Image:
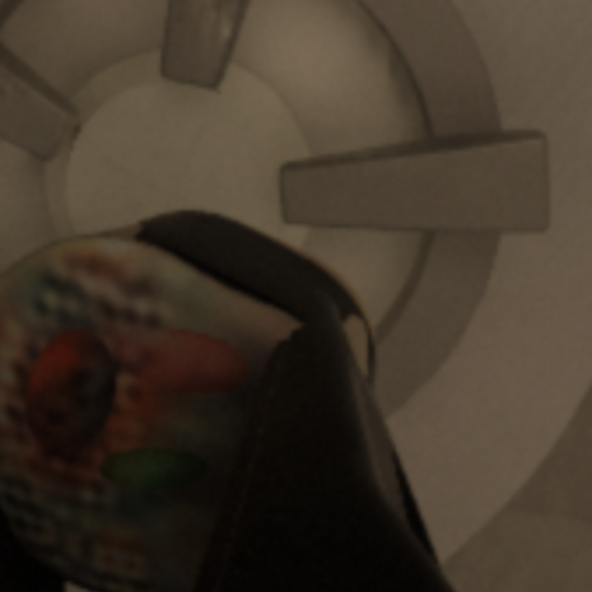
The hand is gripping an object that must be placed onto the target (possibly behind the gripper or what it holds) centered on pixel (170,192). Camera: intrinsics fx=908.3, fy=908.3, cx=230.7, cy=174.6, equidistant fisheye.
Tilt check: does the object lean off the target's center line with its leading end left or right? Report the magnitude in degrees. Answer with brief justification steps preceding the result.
Leading end at [218, 367]
20 mm back along its center line: [175, 463]
If it were straight, that would be at [178, 462]
The difference has a component of 3.2 px left
At about 12.18 px/mm, that's 3.2 / 12.18 = 0.3 mm
Its tail end leans asin(0.3 / 20) = 1° that way, so its leading end points right
Answer: Right, 1°
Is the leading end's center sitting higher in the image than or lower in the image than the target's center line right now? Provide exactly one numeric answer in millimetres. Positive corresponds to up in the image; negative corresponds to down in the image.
0.8
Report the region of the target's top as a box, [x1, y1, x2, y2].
[65, 81, 281, 298]
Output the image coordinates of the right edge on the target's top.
[281, 196]
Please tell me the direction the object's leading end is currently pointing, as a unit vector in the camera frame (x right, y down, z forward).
[0.16, -0.19, 0.97]
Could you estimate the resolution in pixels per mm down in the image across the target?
5.1
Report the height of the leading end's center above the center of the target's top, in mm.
84.1 mm
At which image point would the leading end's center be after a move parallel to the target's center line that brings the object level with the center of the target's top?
[291, 192]
